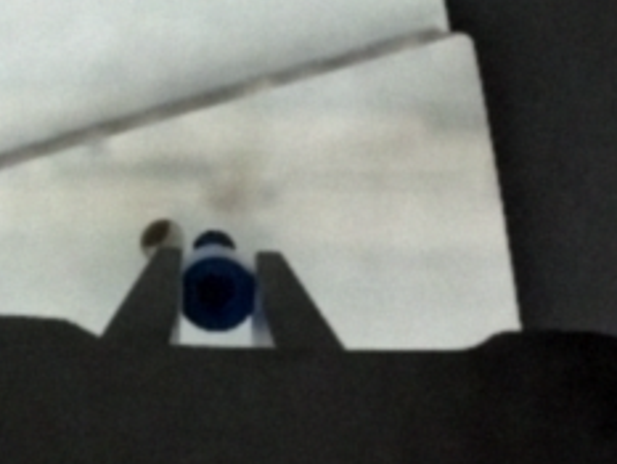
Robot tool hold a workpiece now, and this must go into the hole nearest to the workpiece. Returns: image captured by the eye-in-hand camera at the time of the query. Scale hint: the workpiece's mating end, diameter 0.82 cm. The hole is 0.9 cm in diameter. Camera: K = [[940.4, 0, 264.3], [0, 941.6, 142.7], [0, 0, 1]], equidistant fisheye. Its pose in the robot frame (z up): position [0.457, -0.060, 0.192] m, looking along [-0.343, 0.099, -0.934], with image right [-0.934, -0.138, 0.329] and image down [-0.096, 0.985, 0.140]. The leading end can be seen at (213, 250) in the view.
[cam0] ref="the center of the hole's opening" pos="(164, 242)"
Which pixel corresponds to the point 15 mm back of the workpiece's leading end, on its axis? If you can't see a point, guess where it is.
(214, 271)
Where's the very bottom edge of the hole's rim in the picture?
(164, 264)
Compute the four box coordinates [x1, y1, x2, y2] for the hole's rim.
[141, 219, 186, 264]
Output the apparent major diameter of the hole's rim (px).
47
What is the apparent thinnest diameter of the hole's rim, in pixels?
44
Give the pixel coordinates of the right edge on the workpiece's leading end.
(235, 250)
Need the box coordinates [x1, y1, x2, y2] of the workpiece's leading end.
[192, 229, 235, 271]
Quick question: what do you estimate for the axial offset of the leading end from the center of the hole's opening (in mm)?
8
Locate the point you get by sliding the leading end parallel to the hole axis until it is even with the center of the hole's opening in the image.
(202, 240)
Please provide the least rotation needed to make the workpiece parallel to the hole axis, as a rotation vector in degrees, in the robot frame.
[1, -16, 0]
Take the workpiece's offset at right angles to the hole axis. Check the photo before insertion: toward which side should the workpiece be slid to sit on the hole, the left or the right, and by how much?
The left, 8 mm
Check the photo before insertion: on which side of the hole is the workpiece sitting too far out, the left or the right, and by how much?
The right, 8 mm
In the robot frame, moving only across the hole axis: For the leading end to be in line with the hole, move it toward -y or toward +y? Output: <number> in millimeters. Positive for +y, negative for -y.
+1
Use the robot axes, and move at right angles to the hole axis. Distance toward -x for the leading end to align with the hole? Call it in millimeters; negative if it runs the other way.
-8
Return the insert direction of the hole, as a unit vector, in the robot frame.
[0.00, 0.00, -1.00]
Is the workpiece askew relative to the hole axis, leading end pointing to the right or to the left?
Right
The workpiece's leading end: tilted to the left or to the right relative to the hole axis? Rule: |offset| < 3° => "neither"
Right
